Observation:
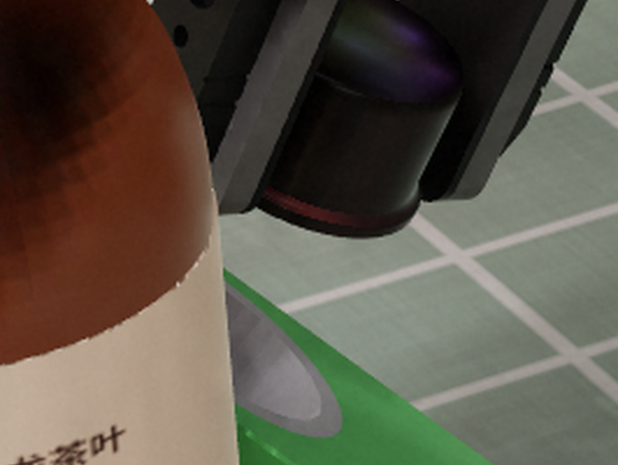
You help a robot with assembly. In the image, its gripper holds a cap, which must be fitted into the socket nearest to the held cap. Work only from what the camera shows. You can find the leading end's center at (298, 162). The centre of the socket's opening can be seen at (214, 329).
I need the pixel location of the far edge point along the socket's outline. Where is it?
(237, 300)

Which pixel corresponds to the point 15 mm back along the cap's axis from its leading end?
(343, 70)

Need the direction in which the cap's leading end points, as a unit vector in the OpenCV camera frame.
[-0.34, 0.77, 0.54]

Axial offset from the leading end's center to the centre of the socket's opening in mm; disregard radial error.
24 mm

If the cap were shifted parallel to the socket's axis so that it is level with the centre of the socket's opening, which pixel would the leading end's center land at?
(189, 298)

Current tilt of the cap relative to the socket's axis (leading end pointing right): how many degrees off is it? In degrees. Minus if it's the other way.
+11.4

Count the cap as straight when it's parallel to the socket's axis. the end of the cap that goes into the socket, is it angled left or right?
right

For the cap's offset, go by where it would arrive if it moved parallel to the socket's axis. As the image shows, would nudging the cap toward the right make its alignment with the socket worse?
No

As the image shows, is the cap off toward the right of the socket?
No

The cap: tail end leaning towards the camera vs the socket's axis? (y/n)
yes

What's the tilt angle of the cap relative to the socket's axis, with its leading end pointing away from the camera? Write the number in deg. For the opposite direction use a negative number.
+14.4

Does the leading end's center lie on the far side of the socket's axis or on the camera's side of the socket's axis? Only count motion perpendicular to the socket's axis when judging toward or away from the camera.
far side

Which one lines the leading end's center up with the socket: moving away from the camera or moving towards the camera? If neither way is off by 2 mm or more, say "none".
towards
